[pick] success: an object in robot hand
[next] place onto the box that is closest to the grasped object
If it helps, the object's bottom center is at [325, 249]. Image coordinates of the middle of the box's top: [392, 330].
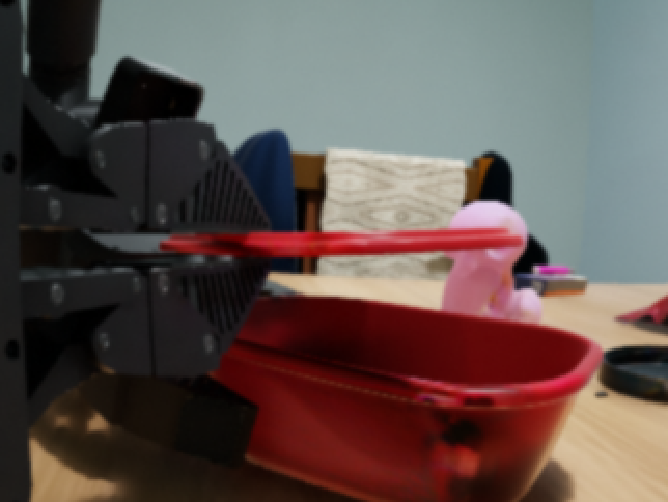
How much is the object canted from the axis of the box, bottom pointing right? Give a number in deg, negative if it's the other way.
5.8

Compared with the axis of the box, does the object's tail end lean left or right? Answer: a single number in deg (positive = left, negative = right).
5.8

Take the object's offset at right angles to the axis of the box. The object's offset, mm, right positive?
-28.8 mm

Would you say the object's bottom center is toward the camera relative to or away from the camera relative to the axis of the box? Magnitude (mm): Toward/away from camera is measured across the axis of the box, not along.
Unclear from this view: somewhere between 9.0 mm toward and 7.0 mm away. A closer look or another angle would help.

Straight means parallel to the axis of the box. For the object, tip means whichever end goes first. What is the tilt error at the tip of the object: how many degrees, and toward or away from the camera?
3.4° toward the camera

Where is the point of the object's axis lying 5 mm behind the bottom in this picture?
[325, 237]

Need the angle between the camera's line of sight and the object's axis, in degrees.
88.6°

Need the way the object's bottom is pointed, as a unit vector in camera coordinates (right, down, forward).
[0.03, 0.99, -0.11]

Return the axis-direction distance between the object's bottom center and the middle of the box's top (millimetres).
29.9 mm

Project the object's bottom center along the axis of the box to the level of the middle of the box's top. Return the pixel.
[320, 322]
